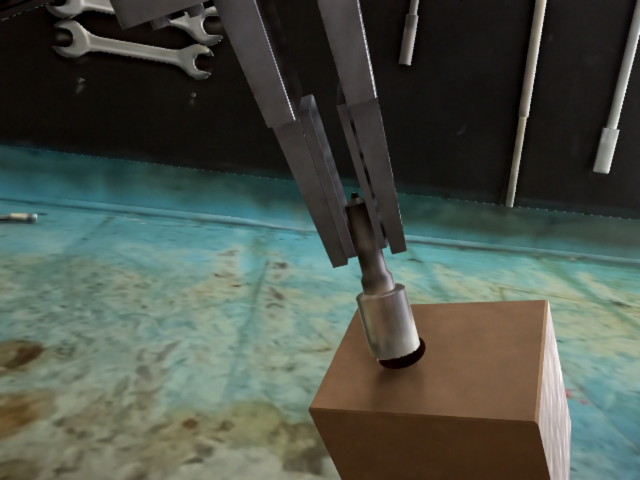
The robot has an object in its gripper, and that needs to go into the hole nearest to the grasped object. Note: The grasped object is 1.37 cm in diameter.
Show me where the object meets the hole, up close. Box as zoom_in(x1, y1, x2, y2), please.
zoom_in(260, 160, 560, 460)
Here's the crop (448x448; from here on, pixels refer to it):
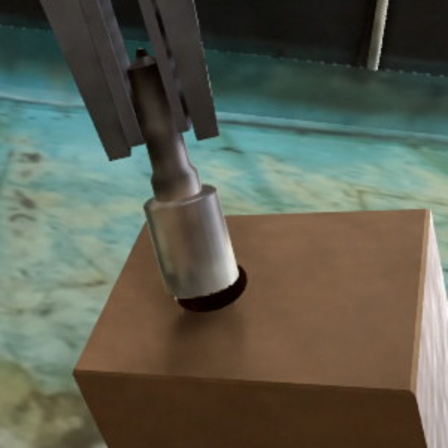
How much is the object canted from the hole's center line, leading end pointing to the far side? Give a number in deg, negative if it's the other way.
-20
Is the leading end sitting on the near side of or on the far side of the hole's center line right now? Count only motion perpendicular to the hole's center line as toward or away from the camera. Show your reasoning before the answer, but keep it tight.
Leading end at (202, 283), hole at (210, 285)
Gap along the axis ≈ 5.8 mm
Pushed straight in, it lands at (210, 306)
Its miss has a component of 20.7 px to the near side
Scale that way ≈ 3.48 px/mm
Offset = 20.7 / 3.48 = 5.9 mm
Answer: Near side
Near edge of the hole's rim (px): (218, 309)
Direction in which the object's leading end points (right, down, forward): [0.26, 0.96, 0.12]
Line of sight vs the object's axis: 71 deg
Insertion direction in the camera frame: [0.33, 0.83, 0.45]
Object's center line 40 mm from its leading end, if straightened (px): (137, 101)
